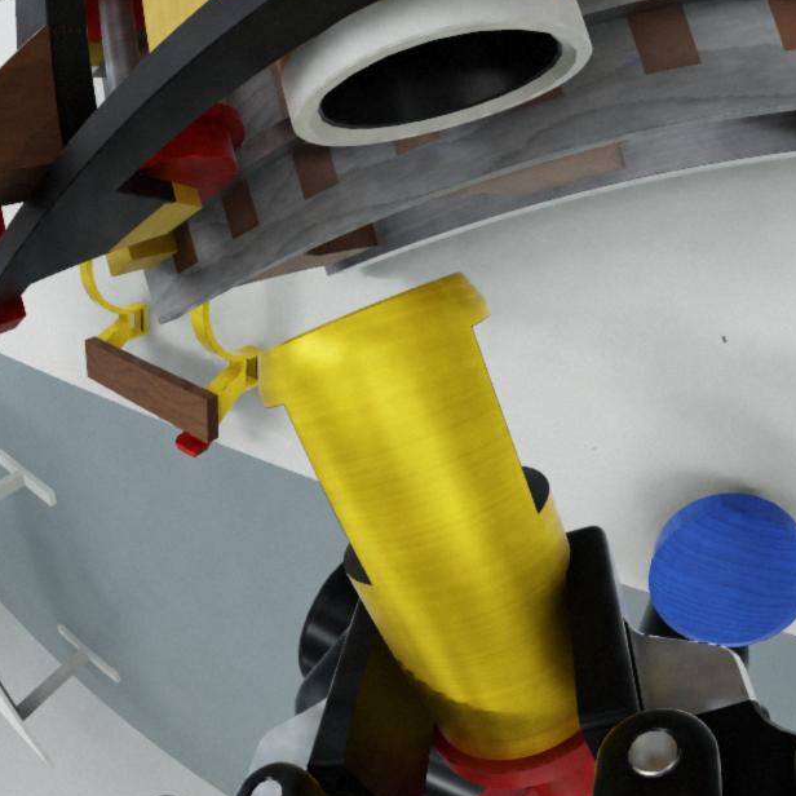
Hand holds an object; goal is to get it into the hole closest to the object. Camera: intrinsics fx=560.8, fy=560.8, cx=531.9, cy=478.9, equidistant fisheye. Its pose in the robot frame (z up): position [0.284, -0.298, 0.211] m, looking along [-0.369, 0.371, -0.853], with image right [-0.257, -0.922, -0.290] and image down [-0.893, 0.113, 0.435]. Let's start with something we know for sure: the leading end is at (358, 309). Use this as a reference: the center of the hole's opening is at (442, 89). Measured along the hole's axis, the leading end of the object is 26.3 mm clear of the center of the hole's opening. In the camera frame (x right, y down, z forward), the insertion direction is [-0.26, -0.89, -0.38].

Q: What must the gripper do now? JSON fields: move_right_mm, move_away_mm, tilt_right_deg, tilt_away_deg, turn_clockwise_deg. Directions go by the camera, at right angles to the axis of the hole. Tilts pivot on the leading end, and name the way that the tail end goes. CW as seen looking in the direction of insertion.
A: {"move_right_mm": 18.9, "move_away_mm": 2.6, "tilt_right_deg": -3, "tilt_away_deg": 0, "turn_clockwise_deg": 0}

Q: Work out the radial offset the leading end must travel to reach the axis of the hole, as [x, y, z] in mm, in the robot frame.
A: [0.2, -15.4, -11.2]

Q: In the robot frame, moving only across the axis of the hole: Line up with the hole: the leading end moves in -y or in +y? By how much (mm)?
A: -y, 15.4 mm

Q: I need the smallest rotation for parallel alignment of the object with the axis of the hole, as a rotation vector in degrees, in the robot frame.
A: [0, 1, -2]

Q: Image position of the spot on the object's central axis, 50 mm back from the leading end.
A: (487, 615)

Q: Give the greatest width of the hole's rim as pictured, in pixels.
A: 262 px

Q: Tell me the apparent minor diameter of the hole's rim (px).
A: 79 px

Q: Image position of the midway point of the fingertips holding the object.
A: (495, 594)

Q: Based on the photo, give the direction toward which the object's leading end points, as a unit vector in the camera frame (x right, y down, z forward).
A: [-0.31, -0.87, -0.39]

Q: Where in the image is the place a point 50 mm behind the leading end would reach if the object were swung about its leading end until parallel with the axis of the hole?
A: (473, 620)

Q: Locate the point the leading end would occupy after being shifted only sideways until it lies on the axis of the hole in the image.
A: (494, 266)

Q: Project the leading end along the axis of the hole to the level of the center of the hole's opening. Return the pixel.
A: (302, 126)
